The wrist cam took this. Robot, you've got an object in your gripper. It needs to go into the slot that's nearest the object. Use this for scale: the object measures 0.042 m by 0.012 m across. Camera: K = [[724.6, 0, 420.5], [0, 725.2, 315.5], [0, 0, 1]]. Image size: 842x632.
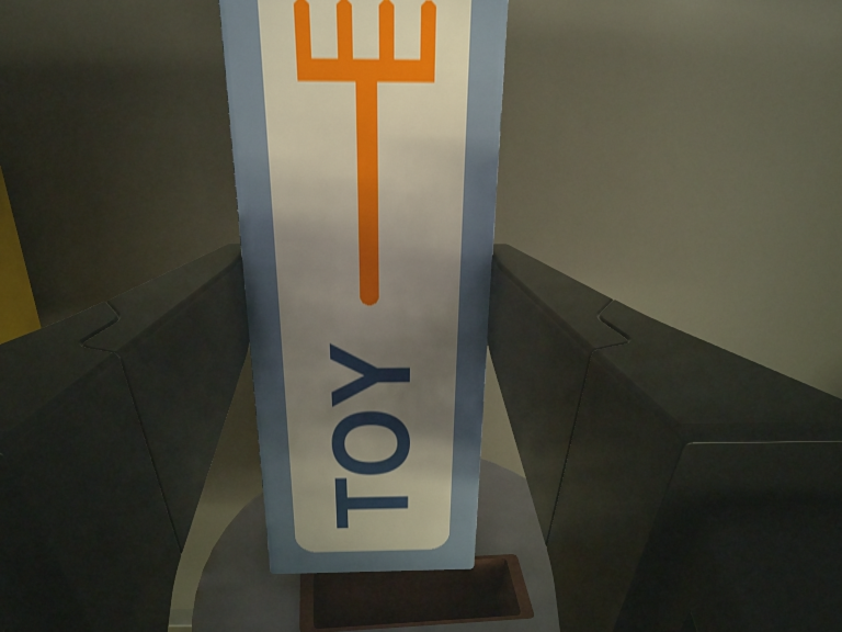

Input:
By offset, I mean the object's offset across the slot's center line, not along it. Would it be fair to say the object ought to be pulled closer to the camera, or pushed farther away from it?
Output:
pushed

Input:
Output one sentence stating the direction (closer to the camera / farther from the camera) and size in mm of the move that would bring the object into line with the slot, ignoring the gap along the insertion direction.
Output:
Move it 1 mm farther from the camera.

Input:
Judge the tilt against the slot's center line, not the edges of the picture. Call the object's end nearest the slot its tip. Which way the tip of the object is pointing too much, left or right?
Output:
It points too much to the right.

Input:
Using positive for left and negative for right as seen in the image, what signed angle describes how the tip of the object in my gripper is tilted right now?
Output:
-4°

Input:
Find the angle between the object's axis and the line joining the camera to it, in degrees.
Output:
48°

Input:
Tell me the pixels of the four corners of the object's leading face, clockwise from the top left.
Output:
(277, 535), (467, 531), (474, 570), (269, 575)

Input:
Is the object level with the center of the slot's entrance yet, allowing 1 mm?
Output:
No

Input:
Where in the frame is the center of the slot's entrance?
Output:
(415, 591)

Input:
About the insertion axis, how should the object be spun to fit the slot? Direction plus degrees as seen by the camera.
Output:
CCW 5°

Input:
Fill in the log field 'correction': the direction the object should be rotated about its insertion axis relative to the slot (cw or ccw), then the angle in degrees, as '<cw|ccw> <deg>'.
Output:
ccw 5

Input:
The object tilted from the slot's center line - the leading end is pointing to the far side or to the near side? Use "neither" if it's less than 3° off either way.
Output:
Near side

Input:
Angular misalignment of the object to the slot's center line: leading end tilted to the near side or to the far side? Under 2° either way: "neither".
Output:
Near side

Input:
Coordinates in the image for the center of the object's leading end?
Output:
(373, 552)

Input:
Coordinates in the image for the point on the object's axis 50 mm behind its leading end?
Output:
(370, 342)
